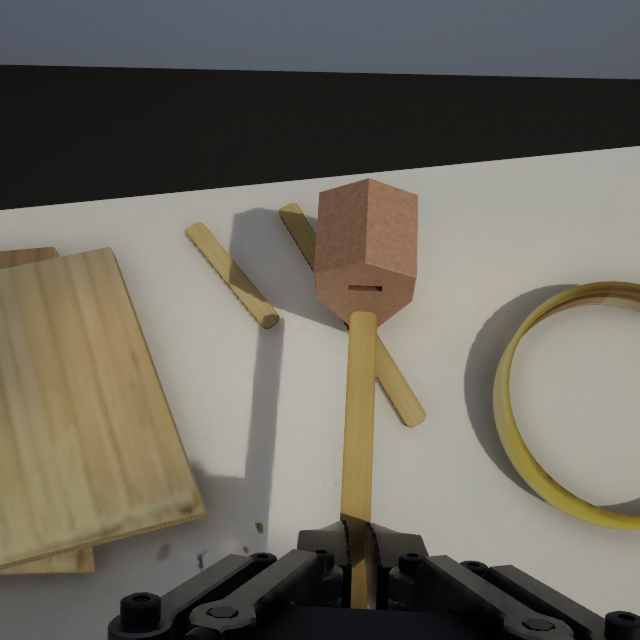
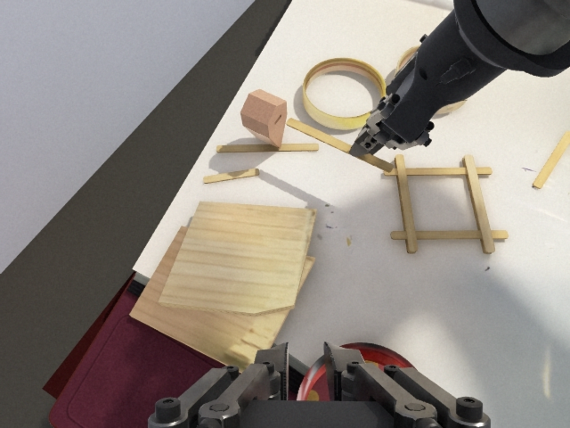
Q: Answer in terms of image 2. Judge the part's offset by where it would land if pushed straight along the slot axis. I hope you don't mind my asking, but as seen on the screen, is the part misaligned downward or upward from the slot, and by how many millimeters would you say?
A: Upward, 3 mm
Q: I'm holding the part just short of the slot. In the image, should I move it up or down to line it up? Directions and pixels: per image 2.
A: down
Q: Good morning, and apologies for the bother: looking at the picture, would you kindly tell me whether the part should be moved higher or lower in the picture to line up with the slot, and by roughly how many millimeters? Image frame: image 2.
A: Lower, by 3 mm
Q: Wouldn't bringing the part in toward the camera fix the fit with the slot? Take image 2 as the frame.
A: No
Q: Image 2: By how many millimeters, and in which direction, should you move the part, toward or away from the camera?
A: 4 mm away from the camera
